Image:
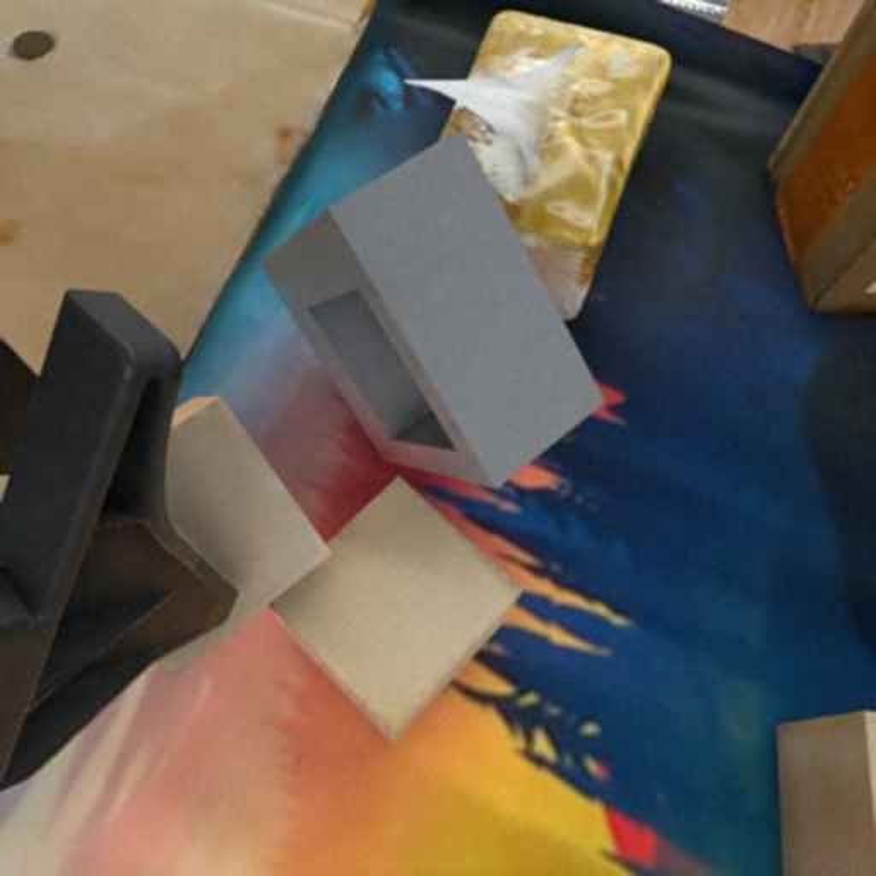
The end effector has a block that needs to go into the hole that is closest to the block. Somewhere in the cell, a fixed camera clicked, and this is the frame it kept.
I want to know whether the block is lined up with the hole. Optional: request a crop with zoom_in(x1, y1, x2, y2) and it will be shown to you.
zoom_in(150, 190, 570, 610)
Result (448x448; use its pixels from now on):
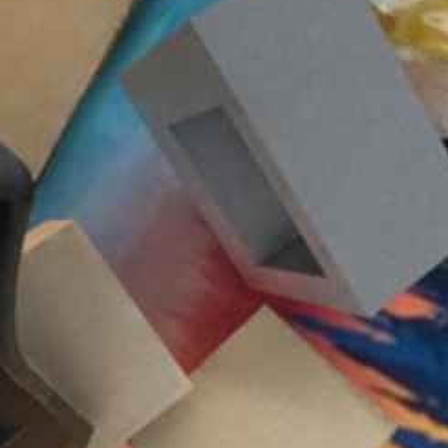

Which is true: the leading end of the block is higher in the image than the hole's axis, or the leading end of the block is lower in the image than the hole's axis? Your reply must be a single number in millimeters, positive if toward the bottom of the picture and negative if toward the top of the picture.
+4

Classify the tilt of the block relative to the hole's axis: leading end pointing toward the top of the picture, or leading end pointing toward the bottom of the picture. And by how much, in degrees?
0°

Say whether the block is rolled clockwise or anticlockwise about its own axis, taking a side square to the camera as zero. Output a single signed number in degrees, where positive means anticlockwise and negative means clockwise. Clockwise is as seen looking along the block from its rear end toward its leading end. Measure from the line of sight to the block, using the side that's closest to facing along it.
-11

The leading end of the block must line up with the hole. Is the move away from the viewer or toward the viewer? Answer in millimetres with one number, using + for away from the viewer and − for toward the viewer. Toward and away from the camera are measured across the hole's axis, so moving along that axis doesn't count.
-5

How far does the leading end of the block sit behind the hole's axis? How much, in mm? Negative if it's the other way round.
+5

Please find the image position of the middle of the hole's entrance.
(241, 196)

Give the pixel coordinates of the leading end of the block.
(115, 297)

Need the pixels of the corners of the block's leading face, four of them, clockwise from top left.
(47, 219), (75, 219), (194, 387), (146, 356)

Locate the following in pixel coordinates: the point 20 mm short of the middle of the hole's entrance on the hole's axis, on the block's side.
(191, 230)

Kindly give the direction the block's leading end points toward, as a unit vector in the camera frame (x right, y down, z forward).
[0.75, -0.58, 0.32]

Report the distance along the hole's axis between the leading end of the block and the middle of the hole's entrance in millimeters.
51 mm

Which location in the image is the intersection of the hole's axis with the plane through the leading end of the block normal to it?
(110, 287)

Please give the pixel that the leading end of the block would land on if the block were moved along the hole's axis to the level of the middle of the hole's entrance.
(244, 207)

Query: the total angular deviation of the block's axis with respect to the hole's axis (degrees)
1°
